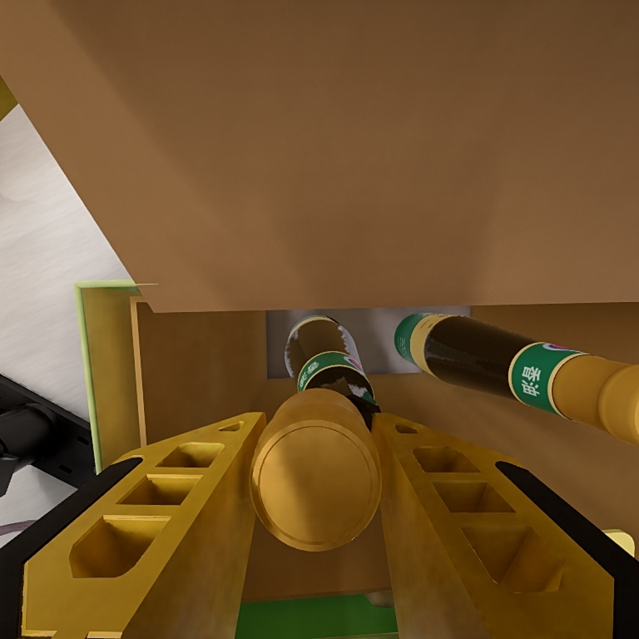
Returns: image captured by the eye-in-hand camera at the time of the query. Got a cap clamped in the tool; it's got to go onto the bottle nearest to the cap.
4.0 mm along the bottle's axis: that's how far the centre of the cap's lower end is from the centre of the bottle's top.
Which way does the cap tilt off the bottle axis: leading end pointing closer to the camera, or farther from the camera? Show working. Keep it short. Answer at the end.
If it were straight, the cap would be seen about 26° from end-on
It's seen about 18° from end-on
Its tail end leans 26 - 18 = 8° closer to the camera, so its leading end points farther from the camera
Answer: Farther
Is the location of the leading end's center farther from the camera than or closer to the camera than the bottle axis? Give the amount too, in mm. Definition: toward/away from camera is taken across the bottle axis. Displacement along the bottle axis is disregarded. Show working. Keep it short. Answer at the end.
Leading end at [318, 436], bottle at [349, 432]
Gap along the axis ≈ 4.0 mm
Pushed straight on, it lands at [317, 431]
Its miss has a component of 9.2 px closer to the camera
Scale that way ≈ 2.65 px/mm
Offset = 9.2 / 2.65 = 3.5 mm
Answer: Closer, 3.5 mm
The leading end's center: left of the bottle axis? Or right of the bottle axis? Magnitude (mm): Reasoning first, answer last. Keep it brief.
Leading end at [318, 436], bottle at [349, 432]
Gap along the axis ≈ 4.0 mm
Pushed straight on, it lands at [317, 431]
Its miss has a component of 30.8 px left
Scale that way ≈ 2.74 px/mm
Offset = 30.8 / 2.74 = 11.2 mm
Answer: Left, 11.2 mm
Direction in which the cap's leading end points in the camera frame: [0.02, 0.07, 1.00]
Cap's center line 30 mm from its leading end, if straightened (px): [325, 493]
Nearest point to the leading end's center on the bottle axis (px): [351, 437]
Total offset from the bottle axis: 11.8 mm
